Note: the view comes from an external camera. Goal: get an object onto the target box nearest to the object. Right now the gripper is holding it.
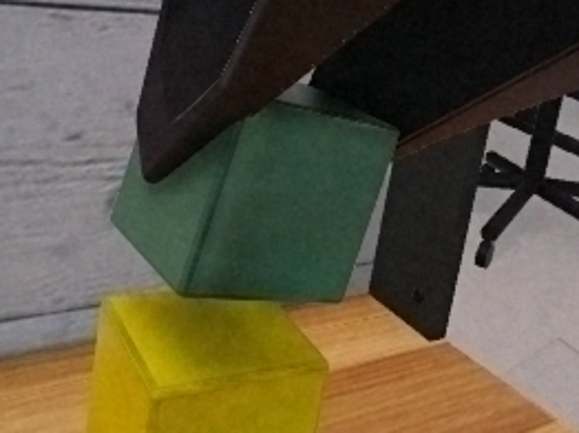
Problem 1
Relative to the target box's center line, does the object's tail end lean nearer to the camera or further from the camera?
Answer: further

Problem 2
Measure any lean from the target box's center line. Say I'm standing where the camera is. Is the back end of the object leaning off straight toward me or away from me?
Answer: Away

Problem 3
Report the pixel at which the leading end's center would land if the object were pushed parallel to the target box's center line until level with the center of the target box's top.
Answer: [214, 328]

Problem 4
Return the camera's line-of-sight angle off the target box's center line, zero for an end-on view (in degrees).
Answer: 60 degrees

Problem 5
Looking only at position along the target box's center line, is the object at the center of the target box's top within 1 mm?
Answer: no

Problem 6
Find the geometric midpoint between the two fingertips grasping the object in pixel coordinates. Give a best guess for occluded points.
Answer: [221, 158]

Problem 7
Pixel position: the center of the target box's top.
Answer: [215, 327]

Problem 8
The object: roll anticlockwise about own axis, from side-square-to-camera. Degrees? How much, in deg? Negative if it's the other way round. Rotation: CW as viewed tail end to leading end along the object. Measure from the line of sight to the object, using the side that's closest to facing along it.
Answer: 33

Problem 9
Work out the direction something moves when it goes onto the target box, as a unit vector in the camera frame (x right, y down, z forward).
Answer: [-0.19, 0.96, 0.20]

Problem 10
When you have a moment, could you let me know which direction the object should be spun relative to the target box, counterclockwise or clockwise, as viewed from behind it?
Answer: Clockwise

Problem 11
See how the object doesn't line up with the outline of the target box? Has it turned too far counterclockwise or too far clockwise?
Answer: counterclockwise

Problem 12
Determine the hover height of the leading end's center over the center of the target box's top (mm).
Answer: 11 mm

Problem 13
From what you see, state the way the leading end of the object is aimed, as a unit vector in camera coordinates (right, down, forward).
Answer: [-0.32, 0.94, 0.05]

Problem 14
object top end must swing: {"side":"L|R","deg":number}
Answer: {"side":"L","deg":10}

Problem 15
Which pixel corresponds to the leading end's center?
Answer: [224, 264]
